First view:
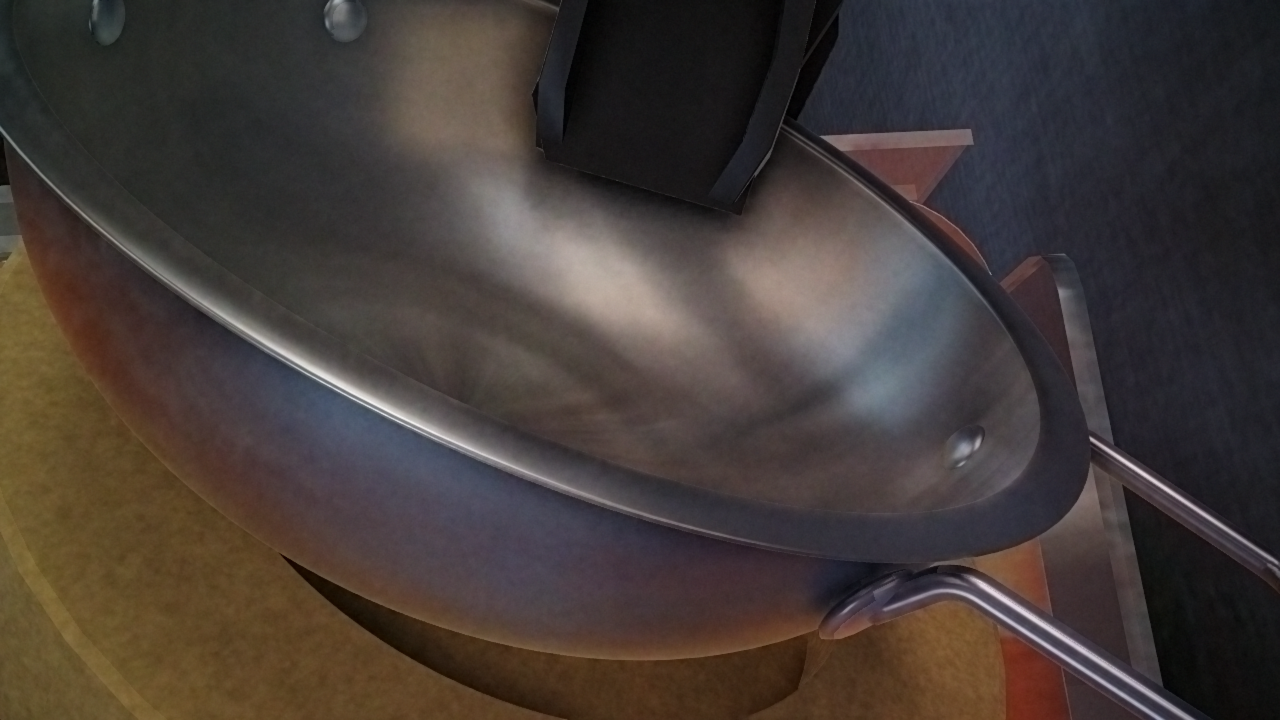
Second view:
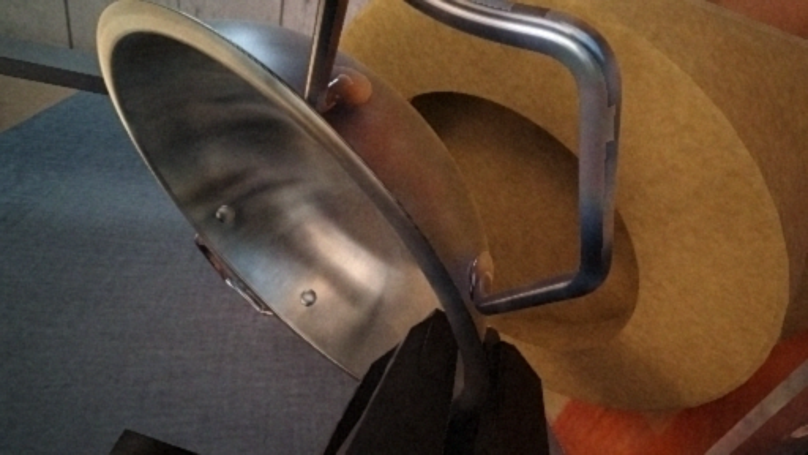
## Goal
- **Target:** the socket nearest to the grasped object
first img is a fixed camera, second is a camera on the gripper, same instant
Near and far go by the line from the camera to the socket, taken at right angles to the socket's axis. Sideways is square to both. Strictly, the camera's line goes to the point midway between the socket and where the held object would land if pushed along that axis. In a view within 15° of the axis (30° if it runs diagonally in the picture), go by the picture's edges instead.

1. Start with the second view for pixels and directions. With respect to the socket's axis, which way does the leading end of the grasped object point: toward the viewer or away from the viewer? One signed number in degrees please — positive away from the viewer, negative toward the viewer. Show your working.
If it were straight, the grasped object would be seen about 61° from end-on
It's seen about 58° from end-on
Its rear end leans 61 - 58 = 3° toward the viewer, so its leading end points away from the viewer
Answer: 3
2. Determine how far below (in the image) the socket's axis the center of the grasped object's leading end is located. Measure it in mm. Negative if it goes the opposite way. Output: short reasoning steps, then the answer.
Leading end at [370, 177], socket at [478, 236]
Gap along the axis ≈ 16.5 mm
Pushed straight in, it lands at [415, 145]
Its miss has a component of 110.3 px toward the top of the picture
Scale that way ≈ 3.74 px/mm
Offset = 110.3 / 3.74 = 29.5 mm
Answer: -29.5
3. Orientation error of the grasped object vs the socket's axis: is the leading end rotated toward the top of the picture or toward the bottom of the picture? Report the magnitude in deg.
Up, 5°
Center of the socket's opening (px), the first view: [548, 444]
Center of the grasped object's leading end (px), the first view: [452, 431]
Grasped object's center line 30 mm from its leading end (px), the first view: [577, 158]
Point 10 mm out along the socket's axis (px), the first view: [581, 381]
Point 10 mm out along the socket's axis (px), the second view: [456, 258]
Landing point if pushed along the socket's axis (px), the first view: [394, 549]
